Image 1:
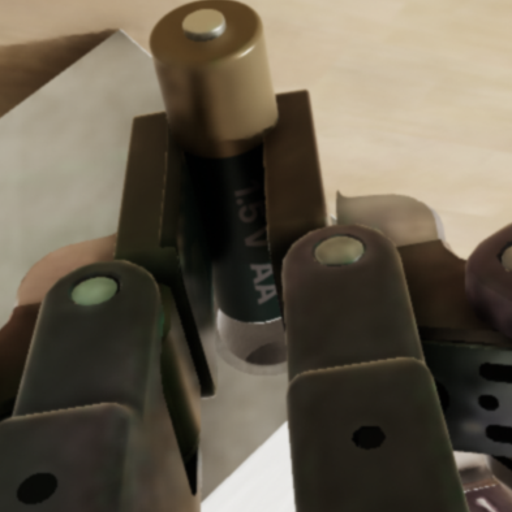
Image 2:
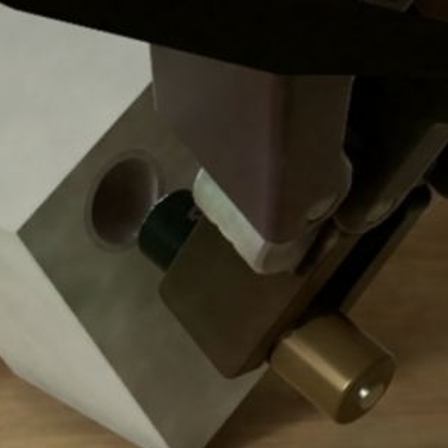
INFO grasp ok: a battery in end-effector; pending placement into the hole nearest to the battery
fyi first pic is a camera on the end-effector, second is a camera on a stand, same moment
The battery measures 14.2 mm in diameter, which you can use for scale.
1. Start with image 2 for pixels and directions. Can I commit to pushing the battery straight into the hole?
No. Tilt the battery's tail end 14 degrees toward the top of the picture and 9 degrees nearer to the camera, pivoting on its leading end. Then guide it straight in.
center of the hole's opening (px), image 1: (266, 317)
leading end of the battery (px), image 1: (260, 291)
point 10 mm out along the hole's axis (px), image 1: (261, 291)
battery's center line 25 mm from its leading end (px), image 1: (235, 171)
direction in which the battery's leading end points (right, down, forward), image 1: [0.12, 0.75, 0.65]
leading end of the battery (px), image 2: (164, 219)
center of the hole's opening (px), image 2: (125, 201)
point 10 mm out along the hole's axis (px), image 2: (164, 219)
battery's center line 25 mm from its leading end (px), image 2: (263, 304)
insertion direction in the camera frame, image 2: [-0.72, -0.36, 0.59]
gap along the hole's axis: 10 mm
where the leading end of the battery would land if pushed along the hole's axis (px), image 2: (126, 202)
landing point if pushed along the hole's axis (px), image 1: (265, 316)
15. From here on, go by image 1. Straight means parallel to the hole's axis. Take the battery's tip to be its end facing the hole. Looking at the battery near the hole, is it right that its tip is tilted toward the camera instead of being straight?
Yes
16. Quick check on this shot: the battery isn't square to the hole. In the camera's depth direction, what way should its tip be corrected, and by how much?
Away from the camera, 17°
